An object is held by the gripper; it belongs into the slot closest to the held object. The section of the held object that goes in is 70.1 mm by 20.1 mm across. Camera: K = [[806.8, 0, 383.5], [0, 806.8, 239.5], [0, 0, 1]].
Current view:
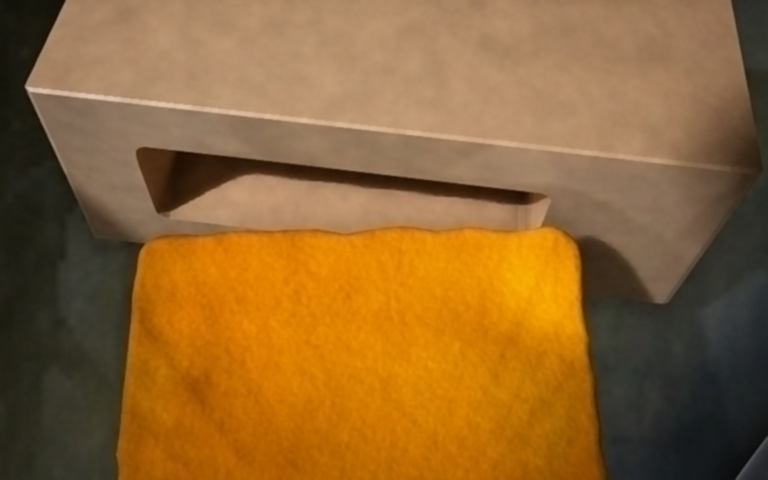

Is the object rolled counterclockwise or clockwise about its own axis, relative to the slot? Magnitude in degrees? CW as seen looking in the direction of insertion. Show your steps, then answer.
Across its leading end, its midline runs from (159, 245) to (555, 243)
Matched to the slot, that would run from (160, 246) to (556, 242)
So it's rolled about 1° clockwise
Final answer: Clockwise, 1°
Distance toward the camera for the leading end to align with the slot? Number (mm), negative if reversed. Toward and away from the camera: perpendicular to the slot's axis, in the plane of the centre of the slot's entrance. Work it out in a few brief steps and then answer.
Leading end at (360, 244), slot at (341, 206)
Gap along the axis ≈ 10.5 mm
Pushed straight in, it lands at (367, 194)
Its miss has a component of 16.0 px toward the camera
Scale that way ≈ 3.27 px/mm
Offset = 16.0 / 3.27 = 4.9 mm
Final answer: -4.9
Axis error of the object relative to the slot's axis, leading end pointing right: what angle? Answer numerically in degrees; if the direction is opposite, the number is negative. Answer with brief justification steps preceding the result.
Leading end at (360, 244)
30 mm back along its center line: (363, 426)
If it were straight, that would be at (335, 414)
The difference has a component of 30.6 px right
At about 6.62 px/mm, that's 30.6 / 6.62 = 4.6 mm
Its back end leans asin(4.6 / 30) = 9° that way, so its leading end points left
Final answer: -9
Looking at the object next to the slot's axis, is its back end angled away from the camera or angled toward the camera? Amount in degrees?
Away, 11°
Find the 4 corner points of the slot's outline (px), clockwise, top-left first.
(132, 145), (553, 193), (527, 260), (156, 217)
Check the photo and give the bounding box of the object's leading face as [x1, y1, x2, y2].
[157, 222, 561, 264]
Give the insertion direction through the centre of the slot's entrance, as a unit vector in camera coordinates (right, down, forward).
[0.11, -0.83, 0.54]
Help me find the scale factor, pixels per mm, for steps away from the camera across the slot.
3.2
